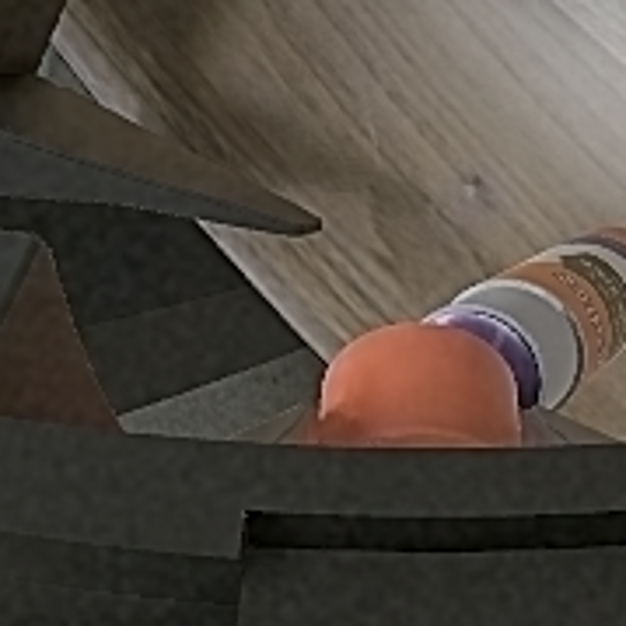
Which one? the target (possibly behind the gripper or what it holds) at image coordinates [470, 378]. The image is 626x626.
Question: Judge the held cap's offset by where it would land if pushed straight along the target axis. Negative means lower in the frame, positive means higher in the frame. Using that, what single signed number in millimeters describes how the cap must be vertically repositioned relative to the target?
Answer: -2.2 mm

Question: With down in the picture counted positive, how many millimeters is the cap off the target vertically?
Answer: -2.2 mm

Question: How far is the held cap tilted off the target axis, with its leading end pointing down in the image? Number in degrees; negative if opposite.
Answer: -22.0

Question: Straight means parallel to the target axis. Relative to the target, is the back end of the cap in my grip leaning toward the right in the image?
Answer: Yes

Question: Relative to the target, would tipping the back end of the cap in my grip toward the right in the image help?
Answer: No
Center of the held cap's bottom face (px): (419, 397)
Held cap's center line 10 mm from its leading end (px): (419, 440)
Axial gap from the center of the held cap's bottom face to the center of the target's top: 21.5 mm
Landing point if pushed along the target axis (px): (470, 365)
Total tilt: 30.7°
